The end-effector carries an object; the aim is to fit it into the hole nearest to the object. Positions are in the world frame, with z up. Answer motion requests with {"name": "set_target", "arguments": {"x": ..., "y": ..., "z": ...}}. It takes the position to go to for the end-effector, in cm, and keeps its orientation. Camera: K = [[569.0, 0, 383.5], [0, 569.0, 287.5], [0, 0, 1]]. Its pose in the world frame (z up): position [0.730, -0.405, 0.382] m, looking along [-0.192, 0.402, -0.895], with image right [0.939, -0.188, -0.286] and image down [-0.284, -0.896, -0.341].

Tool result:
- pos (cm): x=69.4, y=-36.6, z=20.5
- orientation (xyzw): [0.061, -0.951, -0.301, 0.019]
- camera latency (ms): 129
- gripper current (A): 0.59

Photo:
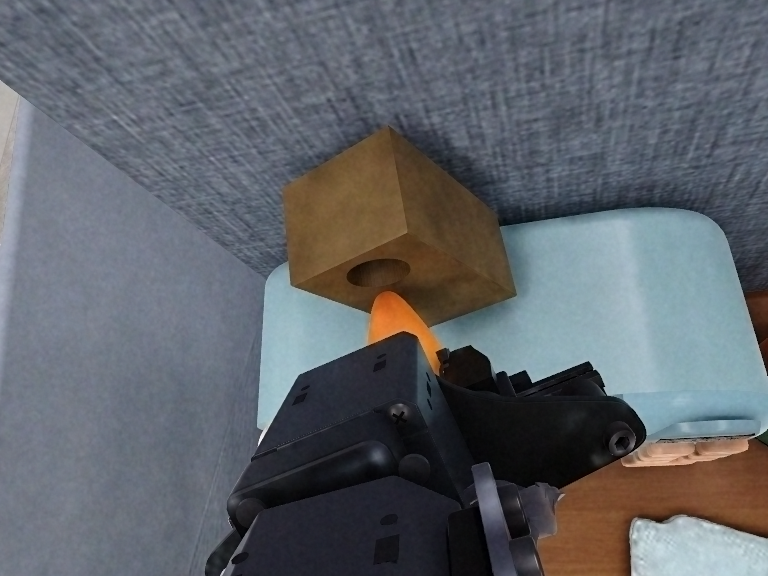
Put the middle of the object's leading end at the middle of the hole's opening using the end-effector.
{"name": "set_target", "arguments": {"x": 69.5, "y": -36.2, "z": 21.3}}
